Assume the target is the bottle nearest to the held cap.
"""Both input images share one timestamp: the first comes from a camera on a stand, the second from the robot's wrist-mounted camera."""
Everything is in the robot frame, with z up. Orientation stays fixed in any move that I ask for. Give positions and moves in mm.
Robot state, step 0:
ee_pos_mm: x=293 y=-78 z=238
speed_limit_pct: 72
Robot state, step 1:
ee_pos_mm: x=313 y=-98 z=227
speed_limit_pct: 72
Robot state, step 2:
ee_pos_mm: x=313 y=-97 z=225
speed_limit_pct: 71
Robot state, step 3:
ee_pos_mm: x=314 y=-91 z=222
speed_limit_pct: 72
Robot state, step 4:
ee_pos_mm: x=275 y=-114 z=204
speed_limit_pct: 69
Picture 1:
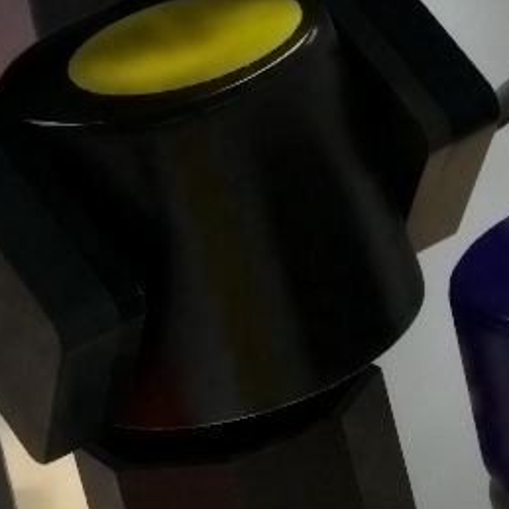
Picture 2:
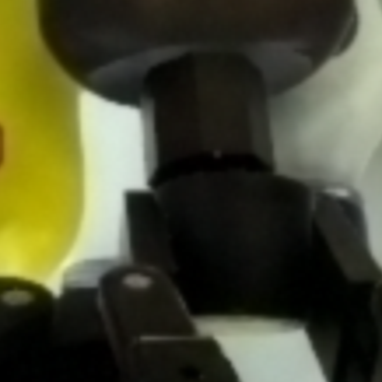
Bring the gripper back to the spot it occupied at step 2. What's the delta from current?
x=38 y=17 z=21
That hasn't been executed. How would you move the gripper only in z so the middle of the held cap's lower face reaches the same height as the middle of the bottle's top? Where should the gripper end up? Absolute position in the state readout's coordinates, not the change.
x=275 y=-114 z=199
